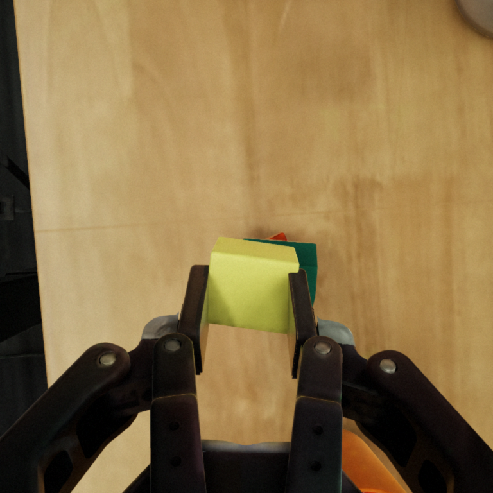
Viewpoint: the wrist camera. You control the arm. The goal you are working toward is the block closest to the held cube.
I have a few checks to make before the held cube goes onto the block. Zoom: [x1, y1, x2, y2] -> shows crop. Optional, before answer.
[150, 170, 340, 360]
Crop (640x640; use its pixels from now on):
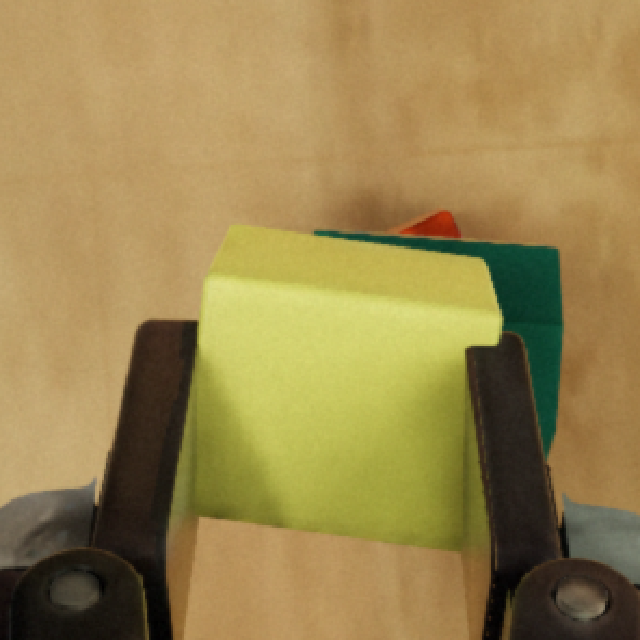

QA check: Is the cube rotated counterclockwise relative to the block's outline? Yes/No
No

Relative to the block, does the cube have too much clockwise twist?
Yes.

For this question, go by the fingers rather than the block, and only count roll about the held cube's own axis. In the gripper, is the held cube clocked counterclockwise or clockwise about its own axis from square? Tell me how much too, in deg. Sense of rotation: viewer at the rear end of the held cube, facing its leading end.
Clockwise, 6.7°

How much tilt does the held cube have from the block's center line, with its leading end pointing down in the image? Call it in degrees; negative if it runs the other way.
-1.6

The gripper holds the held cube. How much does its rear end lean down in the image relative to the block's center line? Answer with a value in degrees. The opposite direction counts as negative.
1.6

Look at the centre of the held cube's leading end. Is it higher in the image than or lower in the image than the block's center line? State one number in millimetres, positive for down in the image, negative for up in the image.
-5

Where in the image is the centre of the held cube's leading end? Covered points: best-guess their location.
(342, 352)

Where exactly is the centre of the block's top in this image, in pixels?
(431, 371)

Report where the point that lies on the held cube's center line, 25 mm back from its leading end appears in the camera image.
(341, 383)

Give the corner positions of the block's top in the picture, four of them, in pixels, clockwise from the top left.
(306, 302), (566, 324), (556, 439), (297, 417)

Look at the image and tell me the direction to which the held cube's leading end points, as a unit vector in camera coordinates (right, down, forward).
[0.01, -0.08, 1.00]

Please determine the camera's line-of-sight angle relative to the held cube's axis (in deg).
8.0°

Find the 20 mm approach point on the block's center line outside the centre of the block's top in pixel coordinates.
(439, 389)

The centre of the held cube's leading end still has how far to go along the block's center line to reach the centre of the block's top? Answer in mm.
Unclear from nearly end-on: about 4 to 27 mm. A side view would help.

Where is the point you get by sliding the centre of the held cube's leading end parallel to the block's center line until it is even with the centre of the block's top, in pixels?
(343, 336)
